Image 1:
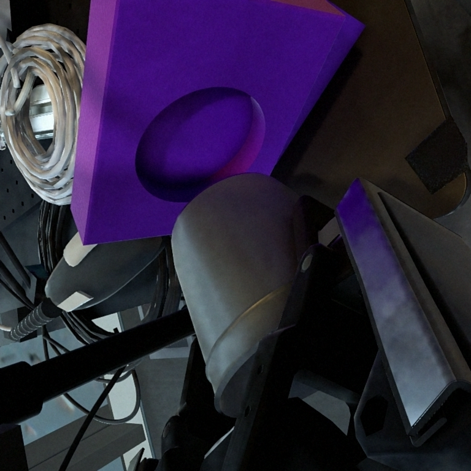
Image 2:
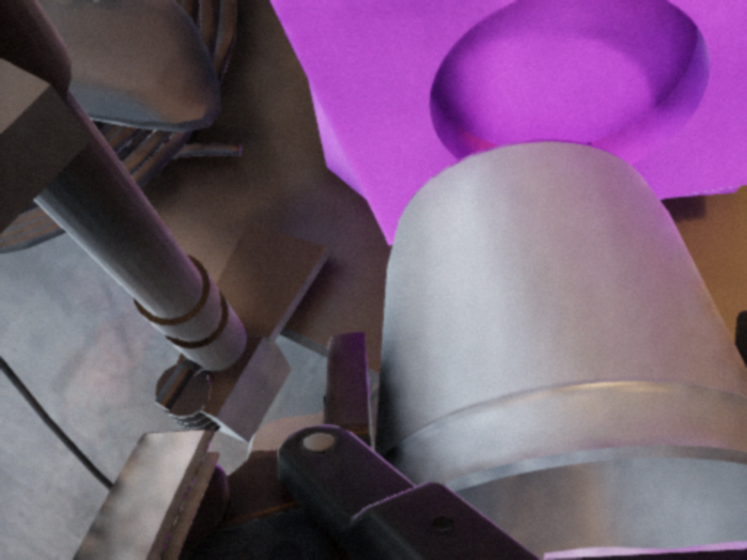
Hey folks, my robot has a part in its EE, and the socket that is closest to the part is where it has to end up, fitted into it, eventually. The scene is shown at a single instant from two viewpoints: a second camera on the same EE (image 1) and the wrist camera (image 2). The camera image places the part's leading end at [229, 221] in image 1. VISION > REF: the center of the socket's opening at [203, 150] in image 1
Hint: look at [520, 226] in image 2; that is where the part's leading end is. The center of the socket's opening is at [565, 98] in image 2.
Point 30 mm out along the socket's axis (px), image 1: [231, 193]
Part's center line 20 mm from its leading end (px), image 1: [249, 253]
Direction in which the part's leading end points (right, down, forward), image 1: [-0.43, -0.68, 0.59]
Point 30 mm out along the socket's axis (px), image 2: [582, 196]
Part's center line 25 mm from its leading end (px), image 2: [538, 318]
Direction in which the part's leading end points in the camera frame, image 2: [-0.05, -0.81, 0.58]
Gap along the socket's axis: 33.2 mm
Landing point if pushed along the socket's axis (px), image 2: [508, 118]
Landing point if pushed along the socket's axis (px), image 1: [200, 174]
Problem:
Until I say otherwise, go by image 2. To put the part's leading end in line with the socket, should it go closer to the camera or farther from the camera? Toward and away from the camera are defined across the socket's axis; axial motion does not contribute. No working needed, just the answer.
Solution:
Closer
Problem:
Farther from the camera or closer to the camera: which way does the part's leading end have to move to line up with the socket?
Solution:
Closer
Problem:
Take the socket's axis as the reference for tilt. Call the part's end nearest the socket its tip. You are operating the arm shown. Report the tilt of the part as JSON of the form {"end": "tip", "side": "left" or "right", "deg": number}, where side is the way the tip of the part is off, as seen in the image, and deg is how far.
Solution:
{"end": "tip", "side": "left", "deg": 3}
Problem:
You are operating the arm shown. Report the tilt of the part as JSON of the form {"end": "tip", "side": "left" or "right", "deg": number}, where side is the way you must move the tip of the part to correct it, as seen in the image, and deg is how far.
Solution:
{"end": "tip", "side": "right", "deg": 3}
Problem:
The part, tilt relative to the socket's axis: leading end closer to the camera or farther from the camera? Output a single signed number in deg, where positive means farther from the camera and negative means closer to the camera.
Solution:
2
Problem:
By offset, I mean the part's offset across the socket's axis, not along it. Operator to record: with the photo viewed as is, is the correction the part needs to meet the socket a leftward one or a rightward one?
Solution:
Rightward
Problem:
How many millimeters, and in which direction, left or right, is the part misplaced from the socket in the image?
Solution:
14.3 mm, left
